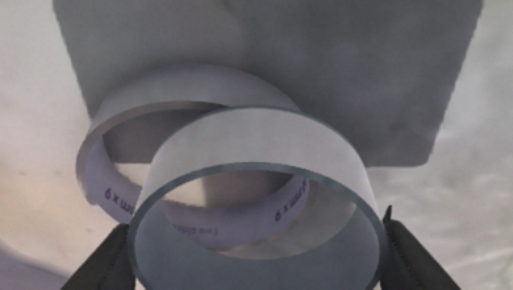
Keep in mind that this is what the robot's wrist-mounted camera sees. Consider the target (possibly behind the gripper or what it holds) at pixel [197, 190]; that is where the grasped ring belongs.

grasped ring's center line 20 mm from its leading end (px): (255, 261)
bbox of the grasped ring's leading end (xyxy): [148, 104, 367, 262]
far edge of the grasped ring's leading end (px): (247, 262)
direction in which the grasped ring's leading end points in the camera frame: [0.03, -0.46, 0.89]
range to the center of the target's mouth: 12.6 cm
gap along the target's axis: 6.4 mm
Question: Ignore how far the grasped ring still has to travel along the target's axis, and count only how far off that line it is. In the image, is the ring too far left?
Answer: No
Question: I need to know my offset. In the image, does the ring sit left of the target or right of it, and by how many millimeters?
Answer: Right of it, 17.2 mm
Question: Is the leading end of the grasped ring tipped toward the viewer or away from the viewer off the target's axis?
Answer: away
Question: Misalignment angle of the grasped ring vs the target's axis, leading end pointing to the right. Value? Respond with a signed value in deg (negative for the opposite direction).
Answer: +1
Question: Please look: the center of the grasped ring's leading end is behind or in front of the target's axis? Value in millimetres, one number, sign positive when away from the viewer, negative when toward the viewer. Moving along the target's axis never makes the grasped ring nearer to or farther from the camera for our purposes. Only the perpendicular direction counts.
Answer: -9.7
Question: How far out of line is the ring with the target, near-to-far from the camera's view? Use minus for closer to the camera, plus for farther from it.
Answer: -9.7 mm
